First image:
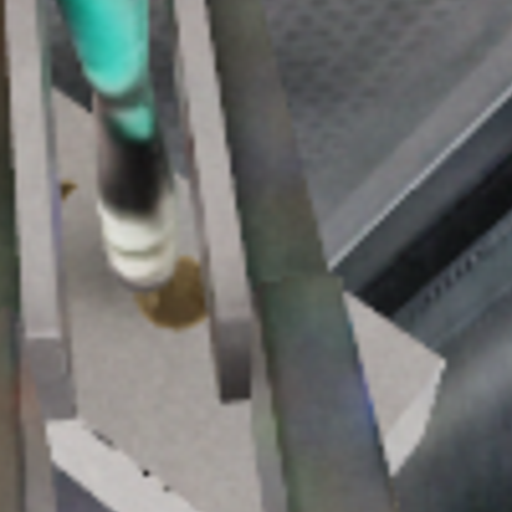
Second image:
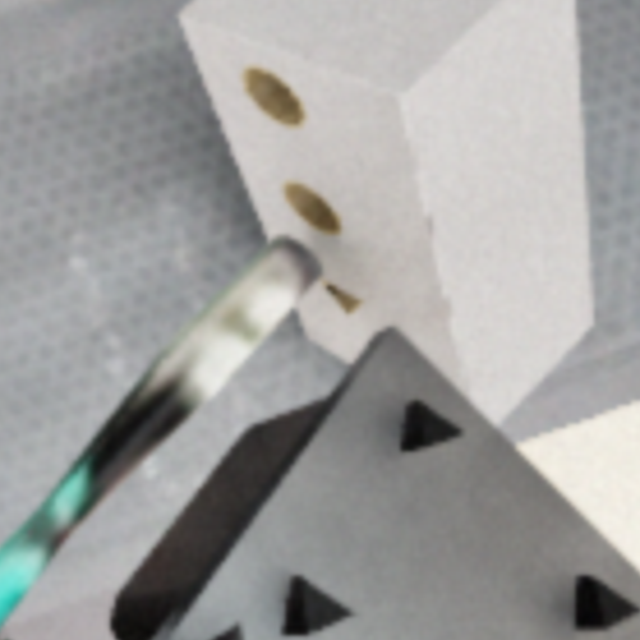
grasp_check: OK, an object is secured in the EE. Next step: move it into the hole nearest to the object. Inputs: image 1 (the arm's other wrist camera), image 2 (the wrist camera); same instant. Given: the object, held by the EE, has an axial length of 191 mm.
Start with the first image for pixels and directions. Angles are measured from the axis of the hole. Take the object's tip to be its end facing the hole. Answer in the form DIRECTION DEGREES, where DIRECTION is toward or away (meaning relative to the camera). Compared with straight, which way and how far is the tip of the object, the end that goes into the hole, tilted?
away 8

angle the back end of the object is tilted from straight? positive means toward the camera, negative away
+8°

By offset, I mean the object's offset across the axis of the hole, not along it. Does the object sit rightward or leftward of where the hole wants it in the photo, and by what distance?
Leftward, 5 mm

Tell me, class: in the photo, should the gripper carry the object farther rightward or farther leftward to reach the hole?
It should carry it farther rightward.

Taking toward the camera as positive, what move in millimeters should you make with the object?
2 mm

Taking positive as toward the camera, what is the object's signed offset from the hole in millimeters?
-2 mm

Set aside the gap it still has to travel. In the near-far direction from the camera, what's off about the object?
It's too far from the camera.
